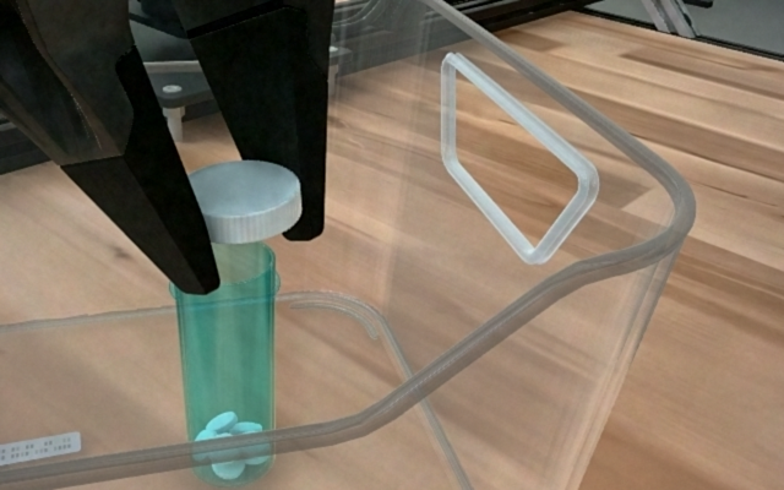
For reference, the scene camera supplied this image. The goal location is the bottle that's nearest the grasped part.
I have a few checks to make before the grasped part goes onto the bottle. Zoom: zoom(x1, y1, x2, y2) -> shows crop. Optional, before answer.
zoom(100, 100, 370, 370)
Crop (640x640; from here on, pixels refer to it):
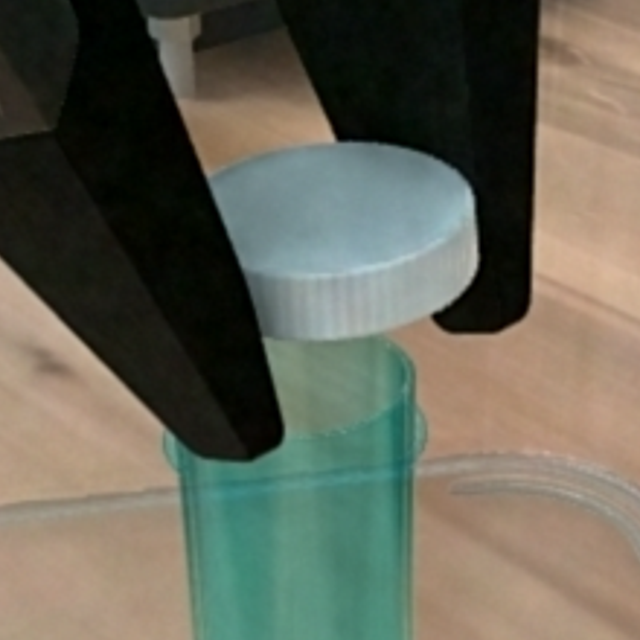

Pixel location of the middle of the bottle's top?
(294, 374)

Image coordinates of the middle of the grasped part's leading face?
(331, 268)

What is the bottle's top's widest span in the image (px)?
246 px

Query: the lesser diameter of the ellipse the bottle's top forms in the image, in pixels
122 px

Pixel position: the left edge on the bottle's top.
(169, 379)

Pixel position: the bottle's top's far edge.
(293, 315)

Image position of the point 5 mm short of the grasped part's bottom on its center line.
(326, 219)

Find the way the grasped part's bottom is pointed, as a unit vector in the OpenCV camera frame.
[-0.01, 0.86, 0.52]

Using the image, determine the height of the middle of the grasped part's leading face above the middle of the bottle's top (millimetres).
12.9 mm

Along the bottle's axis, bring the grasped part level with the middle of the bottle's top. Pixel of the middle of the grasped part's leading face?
(335, 390)

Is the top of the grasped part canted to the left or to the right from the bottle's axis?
Left

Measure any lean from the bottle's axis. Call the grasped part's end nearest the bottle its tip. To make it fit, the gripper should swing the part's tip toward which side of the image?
Left

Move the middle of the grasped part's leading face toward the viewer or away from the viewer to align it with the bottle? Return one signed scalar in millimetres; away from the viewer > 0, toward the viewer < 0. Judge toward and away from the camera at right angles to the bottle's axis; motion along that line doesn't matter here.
3.3

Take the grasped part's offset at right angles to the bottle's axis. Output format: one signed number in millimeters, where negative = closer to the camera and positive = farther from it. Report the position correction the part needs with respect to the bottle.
3.3
